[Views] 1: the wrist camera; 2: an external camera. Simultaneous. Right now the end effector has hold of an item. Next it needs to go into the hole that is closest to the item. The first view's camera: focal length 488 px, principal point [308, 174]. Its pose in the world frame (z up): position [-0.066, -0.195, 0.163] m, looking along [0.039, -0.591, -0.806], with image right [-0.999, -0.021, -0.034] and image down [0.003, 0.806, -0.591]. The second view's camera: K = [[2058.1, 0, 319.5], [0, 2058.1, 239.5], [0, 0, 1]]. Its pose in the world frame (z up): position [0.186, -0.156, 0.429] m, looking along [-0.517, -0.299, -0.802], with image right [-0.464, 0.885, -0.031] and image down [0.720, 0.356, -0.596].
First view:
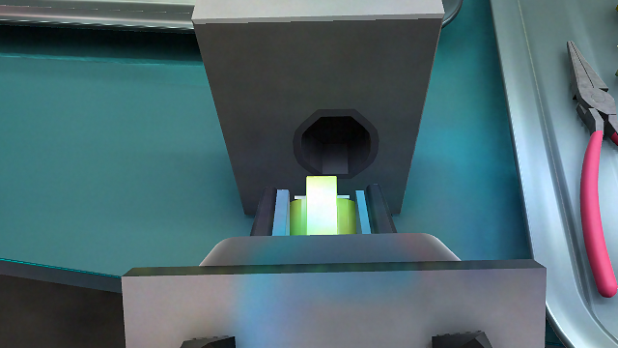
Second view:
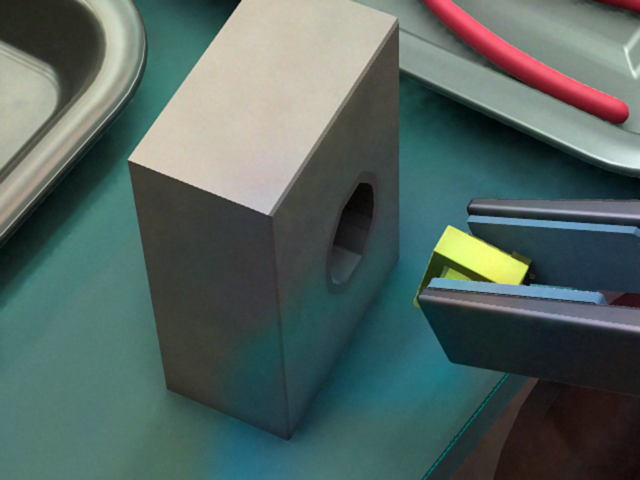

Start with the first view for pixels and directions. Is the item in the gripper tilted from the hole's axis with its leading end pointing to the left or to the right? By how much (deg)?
0 degrees
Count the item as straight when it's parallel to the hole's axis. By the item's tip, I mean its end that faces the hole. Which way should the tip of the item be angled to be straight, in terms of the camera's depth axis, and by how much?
Away from the camera, 12°
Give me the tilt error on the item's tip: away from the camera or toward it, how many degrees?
Toward the camera, 12°
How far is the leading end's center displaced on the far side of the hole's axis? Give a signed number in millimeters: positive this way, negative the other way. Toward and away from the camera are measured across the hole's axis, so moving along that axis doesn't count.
-6.3
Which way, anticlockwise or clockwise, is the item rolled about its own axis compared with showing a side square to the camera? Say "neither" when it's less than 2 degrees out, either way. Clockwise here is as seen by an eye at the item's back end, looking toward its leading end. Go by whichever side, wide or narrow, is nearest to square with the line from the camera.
neither
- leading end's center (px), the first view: [322, 193]
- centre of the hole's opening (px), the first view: [335, 147]
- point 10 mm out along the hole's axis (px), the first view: [336, 172]
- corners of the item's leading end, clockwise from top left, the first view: [306, 175], [336, 175], [335, 209], [309, 209]
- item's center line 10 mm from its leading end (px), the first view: [322, 227]
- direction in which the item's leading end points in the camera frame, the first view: [0.00, -0.91, 0.42]
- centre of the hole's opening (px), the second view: [352, 233]
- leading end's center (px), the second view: [429, 265]
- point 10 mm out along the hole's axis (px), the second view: [390, 248]
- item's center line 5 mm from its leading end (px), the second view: [449, 275]
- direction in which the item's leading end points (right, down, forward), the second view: [-0.88, -0.46, 0.12]
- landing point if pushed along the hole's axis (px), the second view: [343, 231]
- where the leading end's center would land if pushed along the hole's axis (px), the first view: [321, 134]
